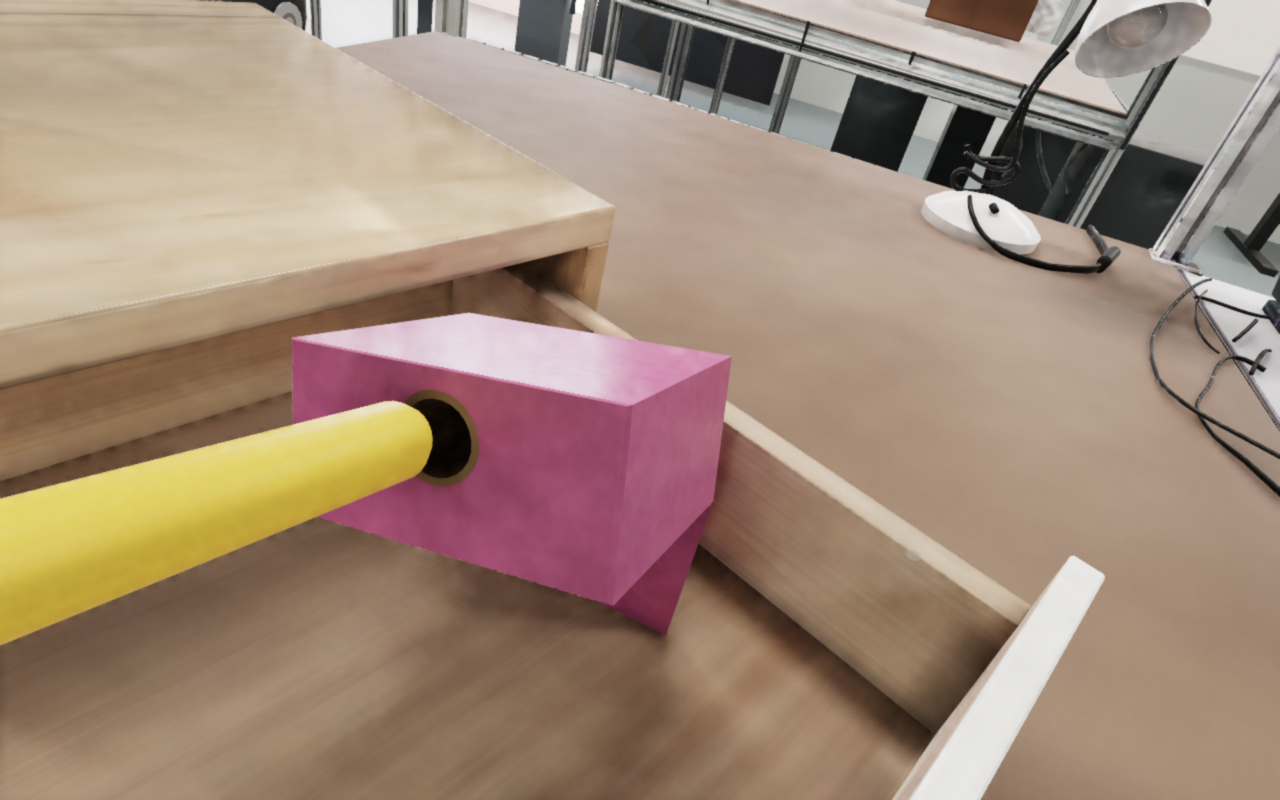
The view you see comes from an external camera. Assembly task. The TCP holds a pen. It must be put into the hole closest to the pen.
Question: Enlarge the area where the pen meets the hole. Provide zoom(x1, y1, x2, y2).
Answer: zoom(160, 190, 600, 630)
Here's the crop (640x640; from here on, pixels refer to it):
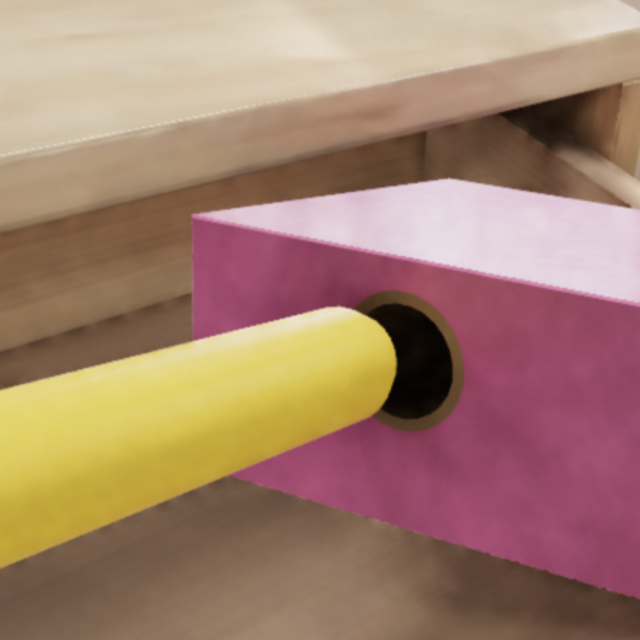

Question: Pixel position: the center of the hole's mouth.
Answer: [401, 362]

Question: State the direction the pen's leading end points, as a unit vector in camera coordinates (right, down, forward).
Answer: [0.37, -0.17, 0.91]

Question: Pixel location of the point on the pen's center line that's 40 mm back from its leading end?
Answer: [79, 450]

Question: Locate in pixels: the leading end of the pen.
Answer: [358, 358]

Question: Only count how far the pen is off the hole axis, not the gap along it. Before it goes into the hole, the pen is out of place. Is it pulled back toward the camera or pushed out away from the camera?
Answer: Pushed out

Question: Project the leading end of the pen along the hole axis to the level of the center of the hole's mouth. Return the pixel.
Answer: [378, 351]
